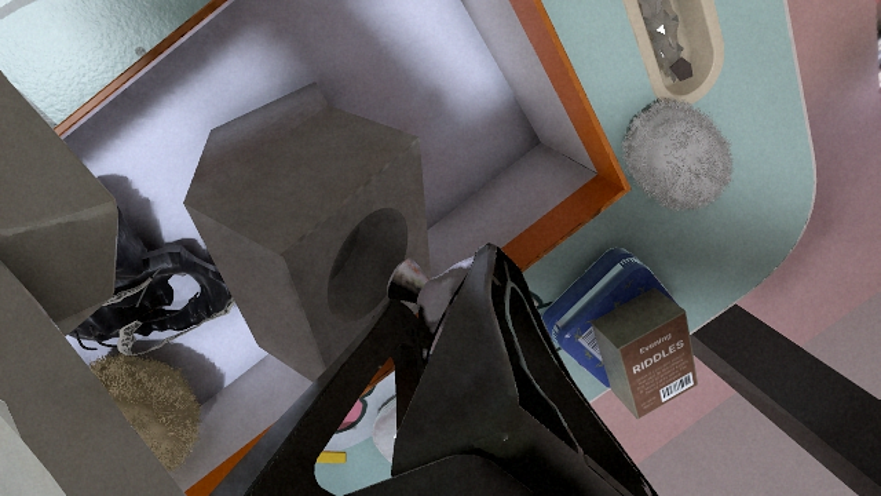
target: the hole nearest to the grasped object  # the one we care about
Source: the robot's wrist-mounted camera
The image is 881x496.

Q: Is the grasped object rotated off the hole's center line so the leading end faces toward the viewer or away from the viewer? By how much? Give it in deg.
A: Toward, 7°
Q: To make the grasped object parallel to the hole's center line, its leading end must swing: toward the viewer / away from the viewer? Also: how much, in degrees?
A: Away, 7°
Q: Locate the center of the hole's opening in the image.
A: (371, 265)
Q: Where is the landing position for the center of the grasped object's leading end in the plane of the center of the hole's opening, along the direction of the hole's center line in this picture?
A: (372, 264)
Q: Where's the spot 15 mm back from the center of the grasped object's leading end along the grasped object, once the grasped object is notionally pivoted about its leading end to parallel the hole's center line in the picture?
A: (442, 298)
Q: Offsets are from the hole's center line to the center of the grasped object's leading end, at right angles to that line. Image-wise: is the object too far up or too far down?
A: Too far up
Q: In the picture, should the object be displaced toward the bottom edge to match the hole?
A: Yes
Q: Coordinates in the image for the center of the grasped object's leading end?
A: (398, 276)
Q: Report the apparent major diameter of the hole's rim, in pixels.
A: 125 px
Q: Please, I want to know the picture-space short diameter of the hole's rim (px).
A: 63 px
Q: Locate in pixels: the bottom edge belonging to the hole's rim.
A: (342, 321)
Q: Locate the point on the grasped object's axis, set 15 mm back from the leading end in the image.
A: (443, 302)
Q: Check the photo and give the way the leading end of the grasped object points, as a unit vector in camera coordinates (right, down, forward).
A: [-0.85, -0.44, 0.30]
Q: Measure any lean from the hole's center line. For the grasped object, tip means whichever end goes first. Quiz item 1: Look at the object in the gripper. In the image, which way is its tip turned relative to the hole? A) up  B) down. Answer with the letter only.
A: A
